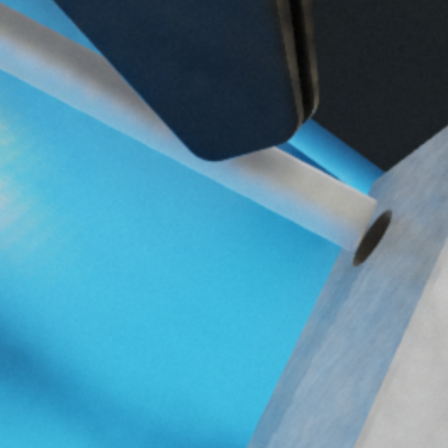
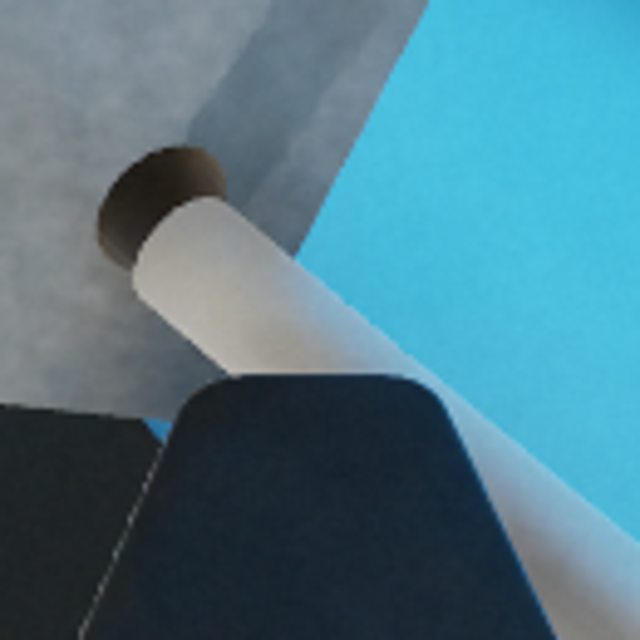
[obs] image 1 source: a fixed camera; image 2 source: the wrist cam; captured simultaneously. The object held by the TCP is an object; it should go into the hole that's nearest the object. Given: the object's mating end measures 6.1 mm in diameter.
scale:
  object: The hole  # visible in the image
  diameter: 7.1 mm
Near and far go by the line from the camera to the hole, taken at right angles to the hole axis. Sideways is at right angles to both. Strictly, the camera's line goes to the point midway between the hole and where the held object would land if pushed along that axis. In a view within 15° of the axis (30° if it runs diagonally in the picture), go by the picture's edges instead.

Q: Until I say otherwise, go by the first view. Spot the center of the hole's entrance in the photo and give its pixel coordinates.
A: (372, 238)
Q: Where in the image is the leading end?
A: (366, 227)
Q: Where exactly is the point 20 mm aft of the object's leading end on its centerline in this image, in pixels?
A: (193, 136)
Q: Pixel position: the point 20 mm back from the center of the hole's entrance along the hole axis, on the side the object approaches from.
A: (207, 132)
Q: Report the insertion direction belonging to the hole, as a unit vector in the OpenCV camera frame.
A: [0.79, 0.51, 0.33]
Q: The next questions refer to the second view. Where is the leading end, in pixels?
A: (176, 244)
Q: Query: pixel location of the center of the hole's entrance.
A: (162, 208)
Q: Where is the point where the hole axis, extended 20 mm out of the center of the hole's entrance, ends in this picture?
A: (398, 443)
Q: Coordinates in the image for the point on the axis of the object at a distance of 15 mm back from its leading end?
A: (394, 429)
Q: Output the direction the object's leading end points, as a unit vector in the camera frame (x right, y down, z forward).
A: [-0.72, -0.55, 0.43]
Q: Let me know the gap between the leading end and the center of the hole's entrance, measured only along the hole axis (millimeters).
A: 0.8 mm
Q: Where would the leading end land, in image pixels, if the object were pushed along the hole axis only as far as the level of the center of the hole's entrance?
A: (168, 236)
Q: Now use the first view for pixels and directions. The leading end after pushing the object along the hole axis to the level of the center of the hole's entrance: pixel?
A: (372, 231)
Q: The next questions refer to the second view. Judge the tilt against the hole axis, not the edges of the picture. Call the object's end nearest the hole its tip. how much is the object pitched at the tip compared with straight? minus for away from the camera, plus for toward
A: +13°
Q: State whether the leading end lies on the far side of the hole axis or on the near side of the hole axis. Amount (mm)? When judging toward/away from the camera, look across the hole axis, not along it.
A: Far side, 1.7 mm
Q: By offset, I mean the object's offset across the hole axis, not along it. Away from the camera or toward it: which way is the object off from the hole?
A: away
